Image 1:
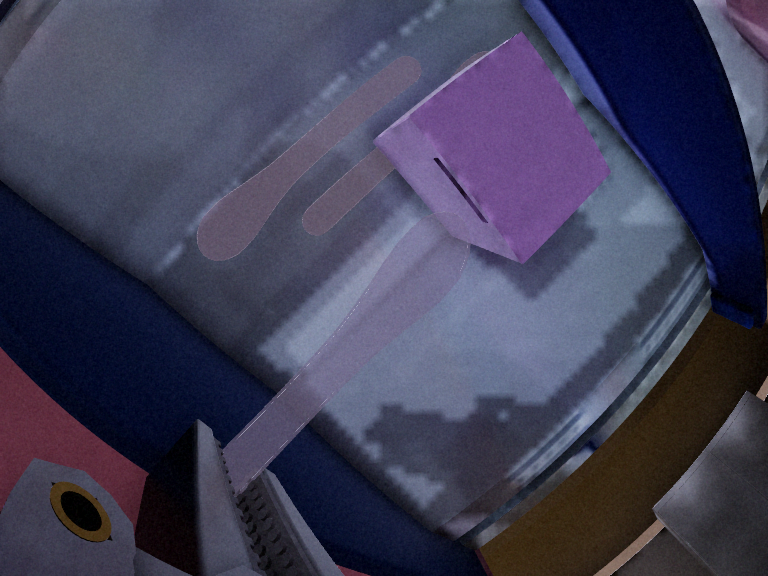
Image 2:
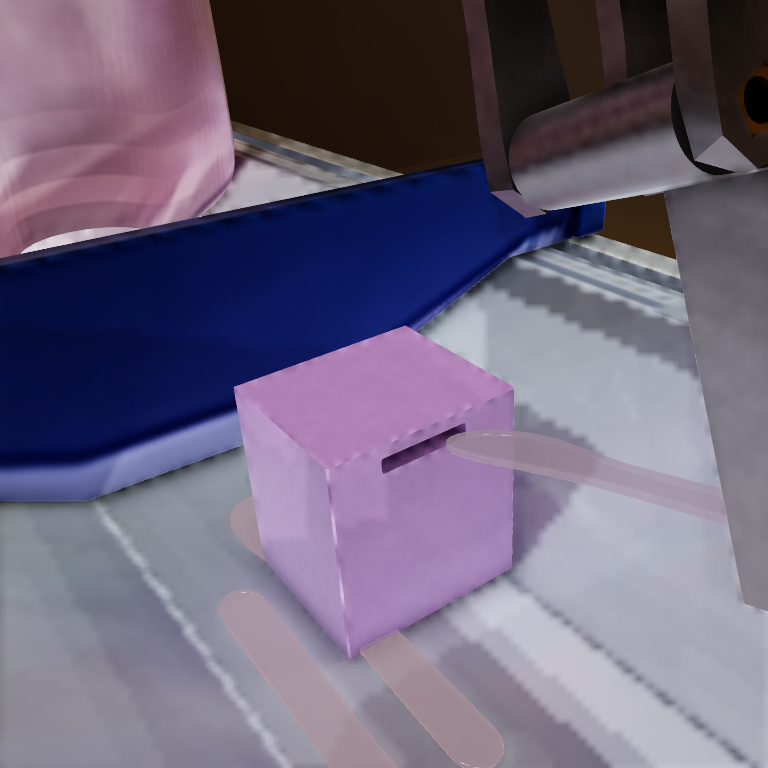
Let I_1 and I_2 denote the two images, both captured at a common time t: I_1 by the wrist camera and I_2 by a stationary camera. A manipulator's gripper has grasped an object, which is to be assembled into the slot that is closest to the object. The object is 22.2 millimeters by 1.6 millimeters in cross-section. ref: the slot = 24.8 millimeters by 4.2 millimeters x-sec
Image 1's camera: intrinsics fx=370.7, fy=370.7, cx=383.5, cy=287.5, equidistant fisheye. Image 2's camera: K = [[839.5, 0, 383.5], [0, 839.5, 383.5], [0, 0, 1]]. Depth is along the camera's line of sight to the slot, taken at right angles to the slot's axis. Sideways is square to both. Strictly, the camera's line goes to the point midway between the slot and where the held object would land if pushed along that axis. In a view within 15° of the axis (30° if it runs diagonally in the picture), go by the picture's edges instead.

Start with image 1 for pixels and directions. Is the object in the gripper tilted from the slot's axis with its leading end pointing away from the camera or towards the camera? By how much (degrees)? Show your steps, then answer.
If it were straight, the object would be seen about 76° from end-on
It's seen about 58° from end-on
Its back end leans 76 - 58 = 18° towards the camera, so its leading end points away from the camera
So: Away, 18°
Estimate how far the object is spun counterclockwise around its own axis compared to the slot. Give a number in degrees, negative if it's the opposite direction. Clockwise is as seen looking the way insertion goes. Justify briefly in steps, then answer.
Across its leading end, its midline runs from (458, 211) to (472, 237)
Matched to the slot, that would run from (455, 211) to (474, 237)
So it's rolled about 12° clockwise
So: -12
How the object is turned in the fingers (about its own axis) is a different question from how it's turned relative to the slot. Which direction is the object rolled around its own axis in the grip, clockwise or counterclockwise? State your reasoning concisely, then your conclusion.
Across its leading end, its midline runs from (458, 211) to (472, 237)
Square in the fingers, that would run from (456, 211) to (473, 237)
So it's rolled about 7° clockwise
So: Clockwise
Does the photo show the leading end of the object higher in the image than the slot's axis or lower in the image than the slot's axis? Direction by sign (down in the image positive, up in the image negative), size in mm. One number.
7.8
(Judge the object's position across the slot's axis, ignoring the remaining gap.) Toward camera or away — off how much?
1.5 mm toward the camera.
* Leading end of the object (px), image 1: (465, 224)
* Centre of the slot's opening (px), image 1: (461, 190)
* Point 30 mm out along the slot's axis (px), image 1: (385, 260)
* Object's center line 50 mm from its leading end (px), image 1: (342, 356)
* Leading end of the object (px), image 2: (464, 435)
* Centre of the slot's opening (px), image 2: (424, 447)
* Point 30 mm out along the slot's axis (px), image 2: (509, 509)
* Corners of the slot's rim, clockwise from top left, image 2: (381, 459), (465, 422), (465, 436), (382, 474)
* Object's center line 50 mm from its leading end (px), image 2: (618, 477)
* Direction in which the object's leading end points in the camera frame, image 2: [-0.48, -0.10, 0.87]
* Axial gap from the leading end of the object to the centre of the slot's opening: 6.4 mm
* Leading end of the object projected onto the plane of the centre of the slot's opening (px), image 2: (447, 423)
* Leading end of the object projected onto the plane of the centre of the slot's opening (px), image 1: (480, 209)
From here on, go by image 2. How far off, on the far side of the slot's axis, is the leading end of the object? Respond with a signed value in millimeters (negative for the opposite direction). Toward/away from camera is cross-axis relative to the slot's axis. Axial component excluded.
1.7
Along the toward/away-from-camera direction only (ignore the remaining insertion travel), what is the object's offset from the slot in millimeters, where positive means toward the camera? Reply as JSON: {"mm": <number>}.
{"mm": -1.7}
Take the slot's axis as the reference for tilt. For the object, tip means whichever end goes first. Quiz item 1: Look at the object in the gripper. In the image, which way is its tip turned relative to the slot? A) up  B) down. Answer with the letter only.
B
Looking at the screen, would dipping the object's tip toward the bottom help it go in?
No
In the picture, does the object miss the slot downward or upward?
It misses upward in the picture.
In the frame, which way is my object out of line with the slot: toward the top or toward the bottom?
top
